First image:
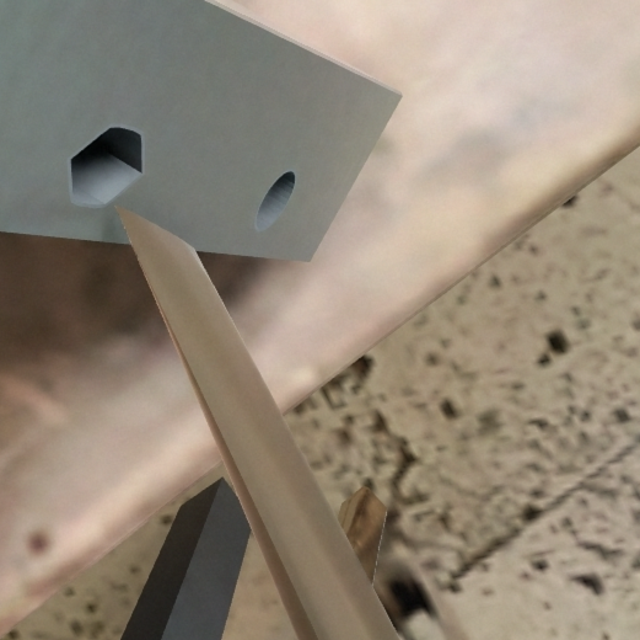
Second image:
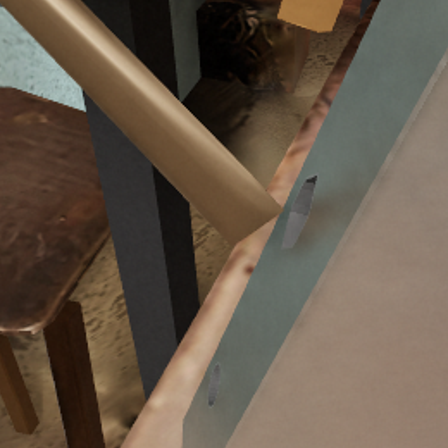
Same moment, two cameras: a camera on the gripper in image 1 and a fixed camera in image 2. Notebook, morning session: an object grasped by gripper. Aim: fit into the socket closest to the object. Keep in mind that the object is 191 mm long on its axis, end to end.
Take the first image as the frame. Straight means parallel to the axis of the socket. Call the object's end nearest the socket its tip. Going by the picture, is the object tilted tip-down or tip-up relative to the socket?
tip-up
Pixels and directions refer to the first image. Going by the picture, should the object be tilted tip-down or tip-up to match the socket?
tip-down
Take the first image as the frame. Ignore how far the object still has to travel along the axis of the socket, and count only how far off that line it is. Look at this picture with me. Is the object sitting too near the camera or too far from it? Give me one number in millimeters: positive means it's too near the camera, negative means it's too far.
-9.6 mm
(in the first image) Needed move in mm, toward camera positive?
9.6 mm
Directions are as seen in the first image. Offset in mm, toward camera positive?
-9.6 mm
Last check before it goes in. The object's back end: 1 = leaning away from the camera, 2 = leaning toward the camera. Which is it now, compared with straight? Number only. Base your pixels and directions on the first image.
2
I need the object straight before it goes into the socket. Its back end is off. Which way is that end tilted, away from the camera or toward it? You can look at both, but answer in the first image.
Toward the camera.
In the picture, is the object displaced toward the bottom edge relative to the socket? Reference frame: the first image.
Yes
